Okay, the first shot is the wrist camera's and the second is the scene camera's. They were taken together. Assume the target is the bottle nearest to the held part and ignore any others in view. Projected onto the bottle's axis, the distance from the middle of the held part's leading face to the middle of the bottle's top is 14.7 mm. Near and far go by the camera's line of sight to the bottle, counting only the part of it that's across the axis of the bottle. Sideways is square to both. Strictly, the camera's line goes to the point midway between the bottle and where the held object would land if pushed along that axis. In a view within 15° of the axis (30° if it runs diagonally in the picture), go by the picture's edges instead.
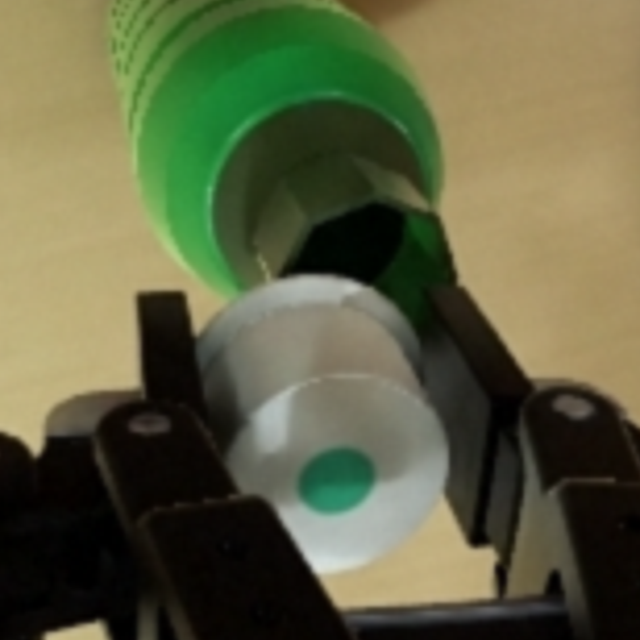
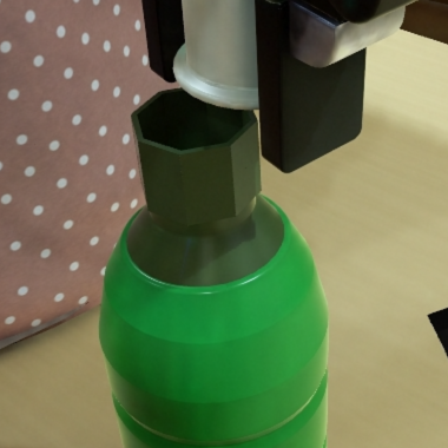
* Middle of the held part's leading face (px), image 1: (301, 389)
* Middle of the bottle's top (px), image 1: (368, 284)
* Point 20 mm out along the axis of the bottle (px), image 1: (404, 342)
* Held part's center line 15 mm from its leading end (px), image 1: (323, 445)
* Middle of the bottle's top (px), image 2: (194, 117)
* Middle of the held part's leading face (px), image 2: (258, 66)
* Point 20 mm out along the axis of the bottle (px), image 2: (186, 36)
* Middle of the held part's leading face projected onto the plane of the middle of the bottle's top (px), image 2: (261, 125)
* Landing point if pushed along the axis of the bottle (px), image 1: (281, 343)

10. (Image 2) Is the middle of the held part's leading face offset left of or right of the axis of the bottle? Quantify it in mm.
Right, 14.9 mm

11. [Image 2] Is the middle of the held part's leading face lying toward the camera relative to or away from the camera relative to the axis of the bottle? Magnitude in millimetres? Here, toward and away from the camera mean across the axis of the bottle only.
Toward, 5.6 mm

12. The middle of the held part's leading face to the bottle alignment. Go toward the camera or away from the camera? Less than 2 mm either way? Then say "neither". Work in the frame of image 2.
Away

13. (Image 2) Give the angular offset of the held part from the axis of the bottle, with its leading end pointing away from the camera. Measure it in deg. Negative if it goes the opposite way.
-1
